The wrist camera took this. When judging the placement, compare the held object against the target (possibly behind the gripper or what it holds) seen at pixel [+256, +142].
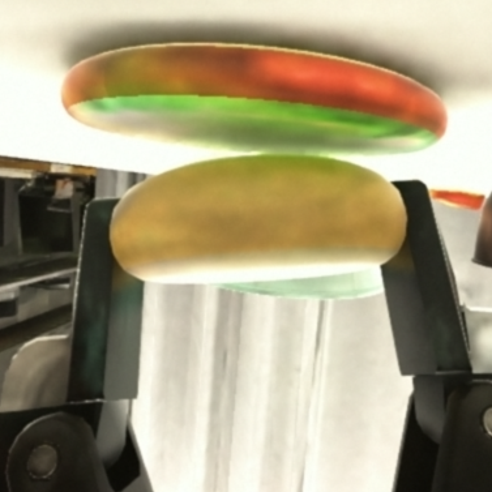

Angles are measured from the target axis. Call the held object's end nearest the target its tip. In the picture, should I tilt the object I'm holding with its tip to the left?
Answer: No
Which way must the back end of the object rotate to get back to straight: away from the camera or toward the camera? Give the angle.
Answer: Away from the camera, 14°
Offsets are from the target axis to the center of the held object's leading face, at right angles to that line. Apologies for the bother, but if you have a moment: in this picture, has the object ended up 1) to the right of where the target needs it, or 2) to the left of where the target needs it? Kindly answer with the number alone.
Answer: 1
